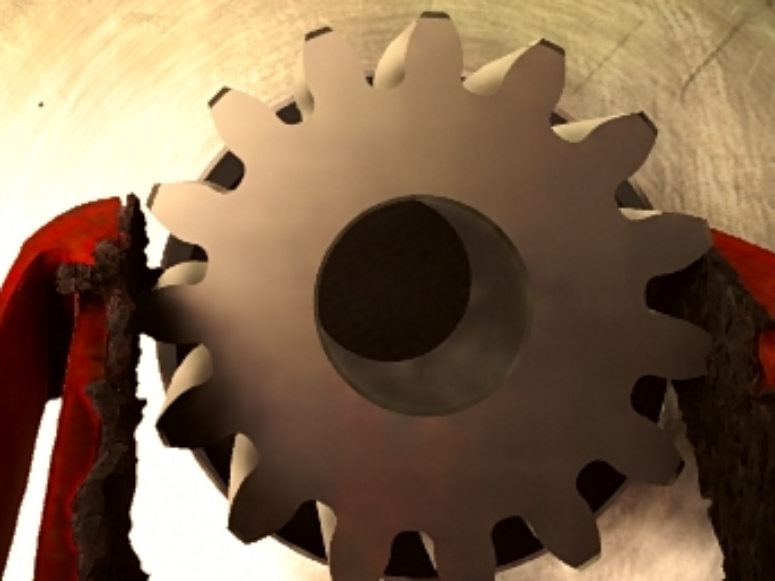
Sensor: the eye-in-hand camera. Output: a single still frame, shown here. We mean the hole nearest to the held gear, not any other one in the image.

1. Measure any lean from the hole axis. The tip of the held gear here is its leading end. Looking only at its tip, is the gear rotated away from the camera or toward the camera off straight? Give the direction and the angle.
Away from the camera, 23.3°
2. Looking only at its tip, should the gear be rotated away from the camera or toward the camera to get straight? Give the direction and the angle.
Toward the camera, 23.3°
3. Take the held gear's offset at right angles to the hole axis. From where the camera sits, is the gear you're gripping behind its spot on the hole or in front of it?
In front
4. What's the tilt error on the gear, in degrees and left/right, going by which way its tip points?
4.6° left
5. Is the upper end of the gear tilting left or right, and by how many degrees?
Right, 4.6 degrees
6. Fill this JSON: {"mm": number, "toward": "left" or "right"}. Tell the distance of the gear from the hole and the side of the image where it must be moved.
{"mm": 1.1, "toward": "right"}
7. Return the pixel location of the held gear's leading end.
(387, 277)
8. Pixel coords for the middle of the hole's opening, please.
(406, 301)
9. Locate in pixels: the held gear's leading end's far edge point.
(329, 51)
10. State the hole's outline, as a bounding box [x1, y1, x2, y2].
[159, 70, 678, 579]
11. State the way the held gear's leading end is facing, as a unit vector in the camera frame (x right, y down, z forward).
[0.05, 0.11, 0.99]
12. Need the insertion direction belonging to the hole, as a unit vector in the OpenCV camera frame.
[0.22, 0.45, 0.86]
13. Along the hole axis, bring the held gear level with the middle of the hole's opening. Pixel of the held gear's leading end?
(398, 311)
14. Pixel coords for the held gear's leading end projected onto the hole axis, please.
(396, 265)
